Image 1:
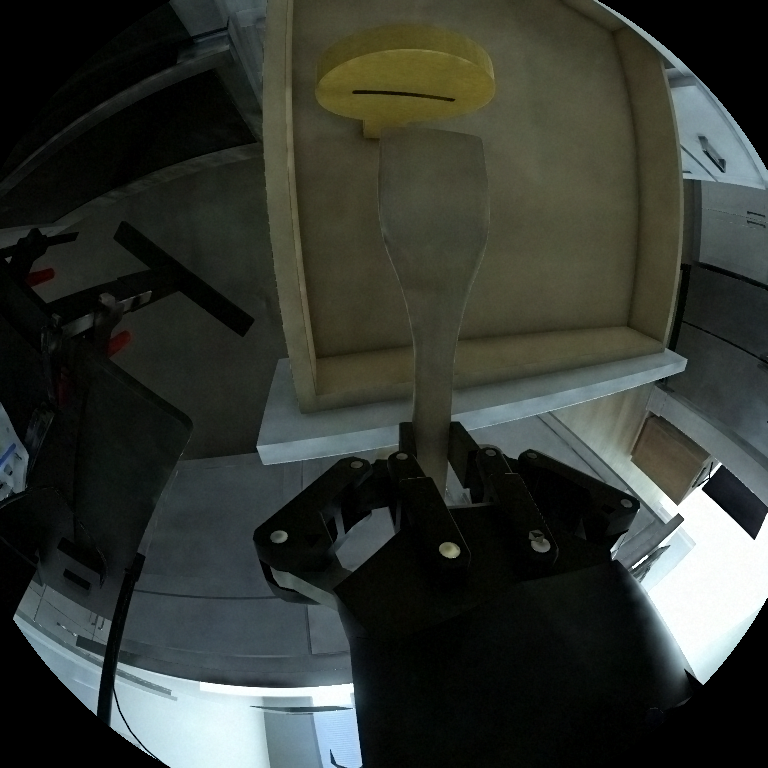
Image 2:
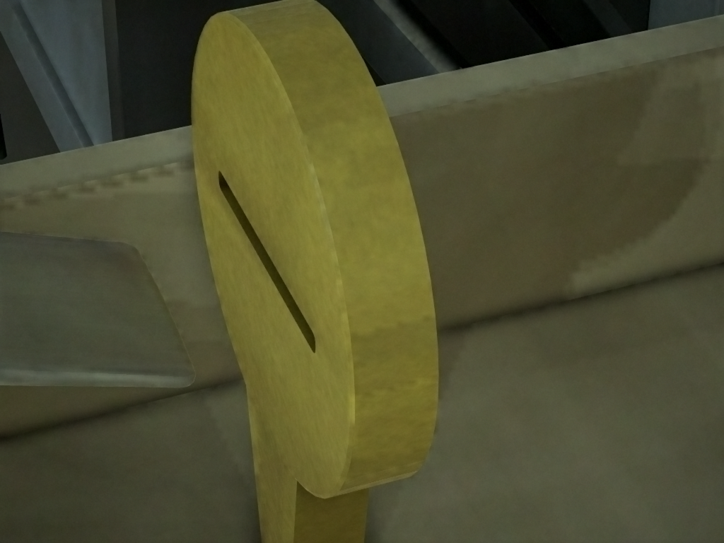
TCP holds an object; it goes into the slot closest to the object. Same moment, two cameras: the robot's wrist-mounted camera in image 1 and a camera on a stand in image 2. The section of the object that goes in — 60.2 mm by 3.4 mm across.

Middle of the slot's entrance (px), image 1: (405, 94)
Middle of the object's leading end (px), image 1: (432, 129)
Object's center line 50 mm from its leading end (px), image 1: (435, 202)
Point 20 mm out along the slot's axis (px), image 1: (407, 121)
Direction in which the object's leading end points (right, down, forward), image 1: [0.01, -0.98, -0.22]
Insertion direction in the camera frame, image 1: [-0.05, -0.88, -0.46]
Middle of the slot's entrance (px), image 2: (264, 257)
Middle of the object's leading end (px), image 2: (168, 311)
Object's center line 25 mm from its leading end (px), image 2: (45, 306)
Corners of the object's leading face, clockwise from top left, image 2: (141, 246), (201, 370), (198, 384), (139, 259)
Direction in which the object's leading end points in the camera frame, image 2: [0.94, 0.05, 0.34]
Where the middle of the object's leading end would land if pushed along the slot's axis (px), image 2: (286, 284)
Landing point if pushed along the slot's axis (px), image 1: (429, 94)

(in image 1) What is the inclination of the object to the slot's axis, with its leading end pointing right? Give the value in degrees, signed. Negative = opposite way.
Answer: 1

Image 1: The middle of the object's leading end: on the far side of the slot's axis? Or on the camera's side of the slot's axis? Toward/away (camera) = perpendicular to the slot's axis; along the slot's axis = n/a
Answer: Far side

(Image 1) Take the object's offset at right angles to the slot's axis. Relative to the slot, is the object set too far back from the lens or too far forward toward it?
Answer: Too far back from the lens, 2.0 mm.

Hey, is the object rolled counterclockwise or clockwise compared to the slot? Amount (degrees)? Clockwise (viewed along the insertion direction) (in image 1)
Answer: Counterclockwise, 10°

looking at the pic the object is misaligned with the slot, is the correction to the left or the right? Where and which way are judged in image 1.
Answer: to the left

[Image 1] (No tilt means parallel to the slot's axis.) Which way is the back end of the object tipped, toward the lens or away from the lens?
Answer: Toward the lens

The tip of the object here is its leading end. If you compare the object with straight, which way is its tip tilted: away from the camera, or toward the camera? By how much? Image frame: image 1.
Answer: Away from the camera, 15 degrees

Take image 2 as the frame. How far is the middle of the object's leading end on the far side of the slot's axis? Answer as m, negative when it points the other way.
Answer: -0.0123

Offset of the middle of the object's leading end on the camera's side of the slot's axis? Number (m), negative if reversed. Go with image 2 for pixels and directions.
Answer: 0.0123
